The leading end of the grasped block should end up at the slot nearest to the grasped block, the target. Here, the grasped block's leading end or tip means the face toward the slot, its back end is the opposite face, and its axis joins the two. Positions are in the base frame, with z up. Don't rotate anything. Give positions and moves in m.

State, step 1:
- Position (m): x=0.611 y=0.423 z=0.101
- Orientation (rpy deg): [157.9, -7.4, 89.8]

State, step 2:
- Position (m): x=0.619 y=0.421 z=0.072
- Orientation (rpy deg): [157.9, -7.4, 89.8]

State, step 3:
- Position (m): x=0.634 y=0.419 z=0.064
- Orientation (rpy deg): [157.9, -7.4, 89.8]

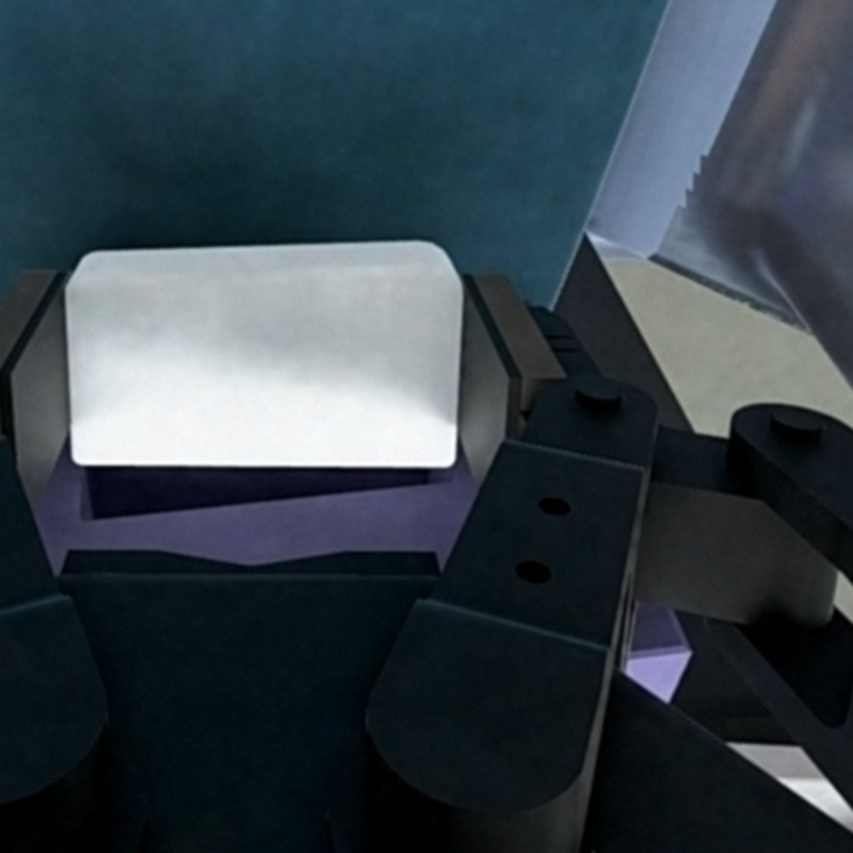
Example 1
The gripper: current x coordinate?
0.634

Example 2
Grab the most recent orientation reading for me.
[157.9, -7.4, 89.8]

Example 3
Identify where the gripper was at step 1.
x=0.611 y=0.423 z=0.101
